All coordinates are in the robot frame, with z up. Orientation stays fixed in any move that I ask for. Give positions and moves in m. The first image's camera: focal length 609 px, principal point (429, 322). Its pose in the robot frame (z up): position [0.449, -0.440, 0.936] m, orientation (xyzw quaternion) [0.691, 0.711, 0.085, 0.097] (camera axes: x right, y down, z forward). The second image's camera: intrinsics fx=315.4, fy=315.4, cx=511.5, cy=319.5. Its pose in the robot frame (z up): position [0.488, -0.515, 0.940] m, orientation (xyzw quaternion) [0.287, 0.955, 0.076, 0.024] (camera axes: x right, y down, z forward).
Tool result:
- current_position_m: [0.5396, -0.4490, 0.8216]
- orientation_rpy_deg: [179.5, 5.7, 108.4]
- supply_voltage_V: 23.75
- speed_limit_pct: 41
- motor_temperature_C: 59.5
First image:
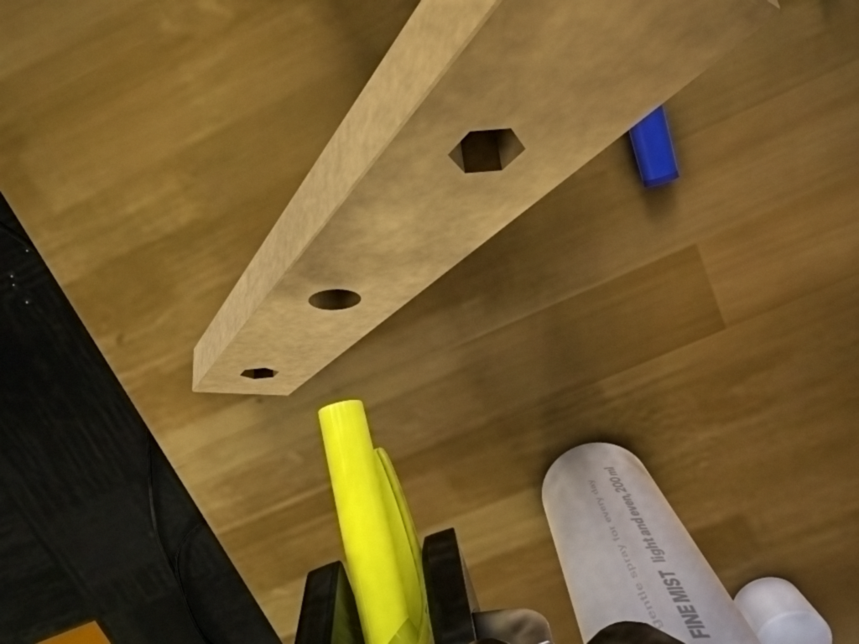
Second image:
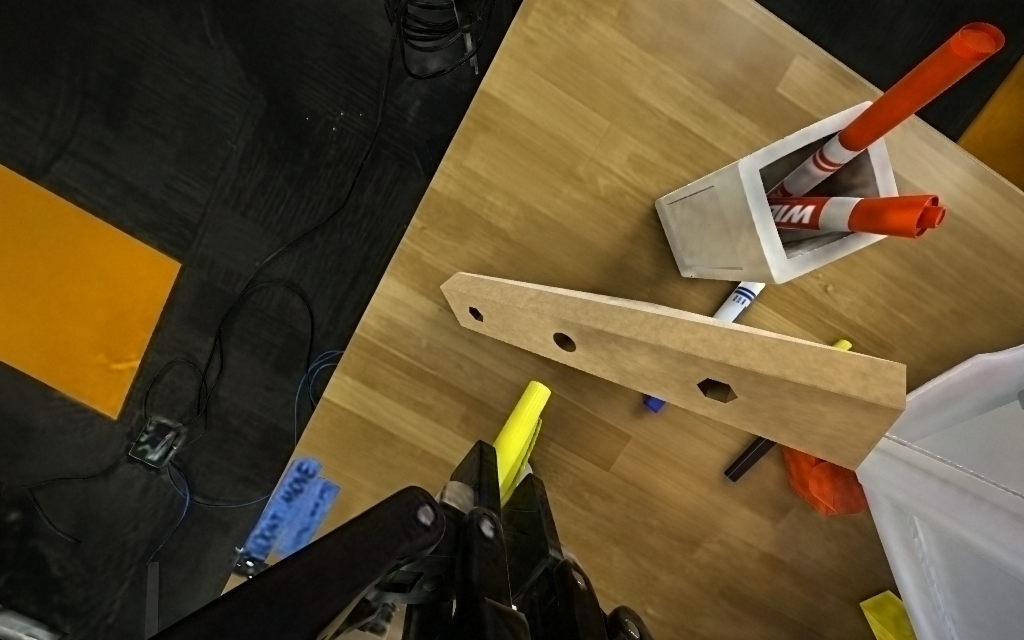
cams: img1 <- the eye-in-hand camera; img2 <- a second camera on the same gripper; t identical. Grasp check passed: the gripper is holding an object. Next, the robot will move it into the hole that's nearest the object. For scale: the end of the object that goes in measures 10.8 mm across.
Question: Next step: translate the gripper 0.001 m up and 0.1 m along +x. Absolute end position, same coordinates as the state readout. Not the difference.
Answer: [0.6396, -0.4490, 0.8226]
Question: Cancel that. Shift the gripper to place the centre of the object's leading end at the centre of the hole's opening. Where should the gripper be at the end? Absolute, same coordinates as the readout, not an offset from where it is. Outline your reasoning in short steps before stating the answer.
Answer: Now at [0.5396, -0.4490, 0.8216]
Move by [-0.0206, -0.0051, -0.0239]
x: 0.5396 - 0.0206 = 0.5190
y: -0.4490 - 0.0051 = -0.4541
z: 0.8216 - 0.0239 = 0.7977
=> [0.5190, -0.4541, 0.7977]
